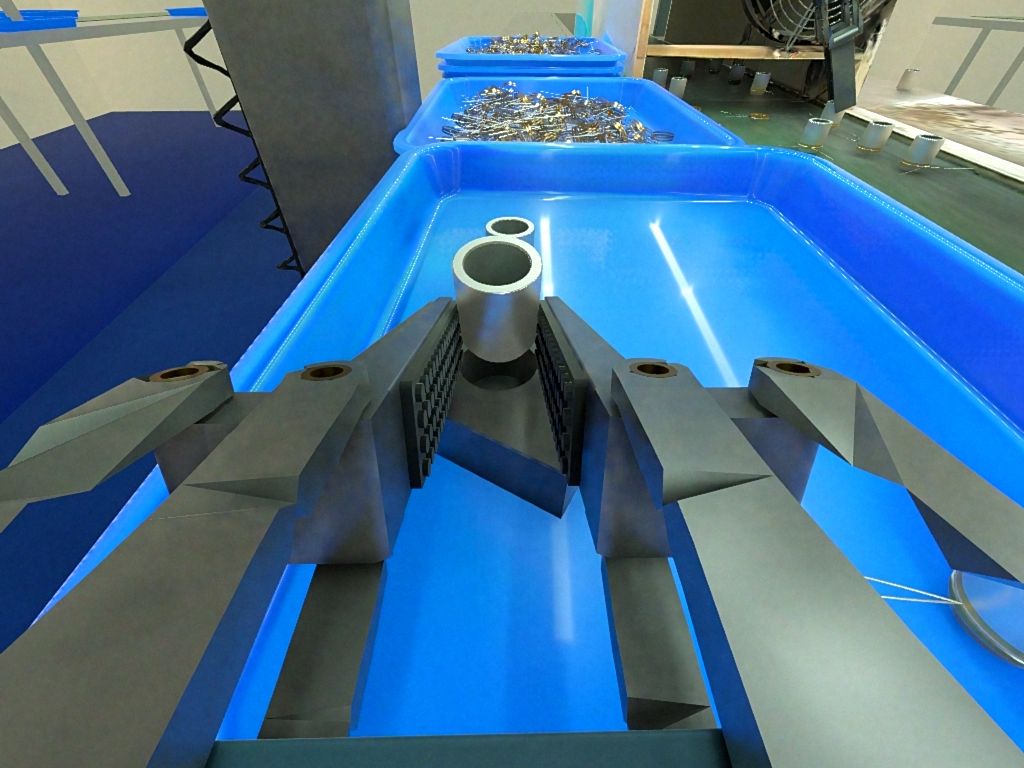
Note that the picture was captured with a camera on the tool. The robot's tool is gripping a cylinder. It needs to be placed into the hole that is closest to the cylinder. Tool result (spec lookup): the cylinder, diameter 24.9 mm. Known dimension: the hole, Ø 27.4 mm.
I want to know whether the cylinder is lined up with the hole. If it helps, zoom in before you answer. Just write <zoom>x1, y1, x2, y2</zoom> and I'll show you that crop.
<zoom>350, 180, 590, 420</zoom>
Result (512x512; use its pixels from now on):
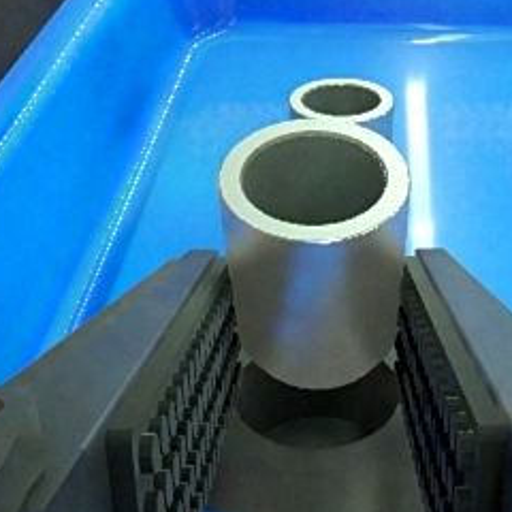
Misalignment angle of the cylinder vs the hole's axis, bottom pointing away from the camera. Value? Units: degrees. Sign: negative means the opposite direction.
10.7
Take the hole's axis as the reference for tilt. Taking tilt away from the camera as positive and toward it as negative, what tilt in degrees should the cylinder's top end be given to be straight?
+10.7°
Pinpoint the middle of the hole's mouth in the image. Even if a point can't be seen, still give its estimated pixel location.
[316, 390]
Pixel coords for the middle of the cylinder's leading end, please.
[318, 337]
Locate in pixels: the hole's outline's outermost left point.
[232, 392]
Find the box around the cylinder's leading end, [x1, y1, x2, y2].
[250, 289, 385, 390]
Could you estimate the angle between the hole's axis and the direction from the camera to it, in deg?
49.1°
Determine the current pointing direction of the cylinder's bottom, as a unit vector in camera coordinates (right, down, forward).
[-0.01, 0.58, 0.81]
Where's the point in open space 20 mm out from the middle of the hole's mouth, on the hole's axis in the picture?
[314, 288]
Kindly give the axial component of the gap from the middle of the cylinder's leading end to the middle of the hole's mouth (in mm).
10.4 mm
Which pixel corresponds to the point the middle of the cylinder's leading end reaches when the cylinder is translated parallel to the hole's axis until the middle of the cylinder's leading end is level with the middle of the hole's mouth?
[319, 387]
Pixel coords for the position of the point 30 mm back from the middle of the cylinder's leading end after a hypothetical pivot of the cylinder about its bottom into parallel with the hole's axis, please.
[314, 158]
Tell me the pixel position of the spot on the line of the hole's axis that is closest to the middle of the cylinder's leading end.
[315, 340]
